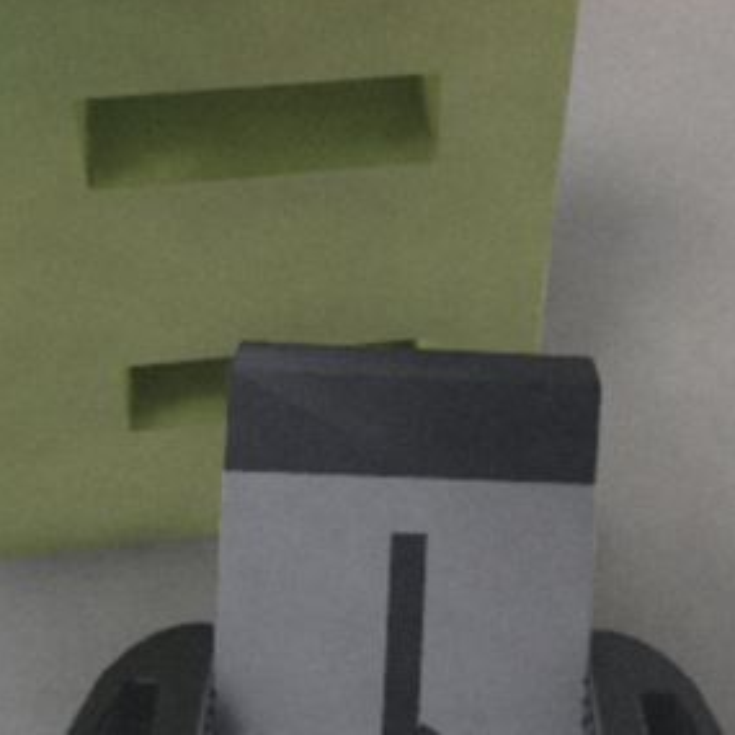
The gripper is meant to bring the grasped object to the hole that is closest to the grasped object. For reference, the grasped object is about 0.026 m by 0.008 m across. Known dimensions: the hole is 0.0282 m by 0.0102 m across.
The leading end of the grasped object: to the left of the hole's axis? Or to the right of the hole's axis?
right
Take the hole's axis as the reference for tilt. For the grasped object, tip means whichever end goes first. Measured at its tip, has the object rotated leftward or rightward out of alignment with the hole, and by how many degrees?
Rightward, 10.7°
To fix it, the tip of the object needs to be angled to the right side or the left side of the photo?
It needs to be angled to the left side.
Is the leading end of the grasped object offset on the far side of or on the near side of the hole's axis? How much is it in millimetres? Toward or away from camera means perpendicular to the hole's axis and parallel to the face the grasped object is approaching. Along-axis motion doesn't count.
far side, 1 mm
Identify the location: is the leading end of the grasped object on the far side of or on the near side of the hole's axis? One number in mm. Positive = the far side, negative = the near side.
1
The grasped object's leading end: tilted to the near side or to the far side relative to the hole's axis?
near side
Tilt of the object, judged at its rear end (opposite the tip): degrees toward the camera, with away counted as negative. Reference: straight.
-37.4°
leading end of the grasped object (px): x=416, y=348
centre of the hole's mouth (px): x=262, y=132
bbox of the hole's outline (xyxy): [72, 72, 441, 190]
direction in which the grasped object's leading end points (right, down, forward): [0.04, -1.00, 0.04]
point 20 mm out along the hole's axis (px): x=284, y=330
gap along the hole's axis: 23 mm
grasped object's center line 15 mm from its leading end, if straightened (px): x=445, y=525
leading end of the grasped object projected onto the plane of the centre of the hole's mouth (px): x=377, y=121
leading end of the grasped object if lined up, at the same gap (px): x=288, y=362
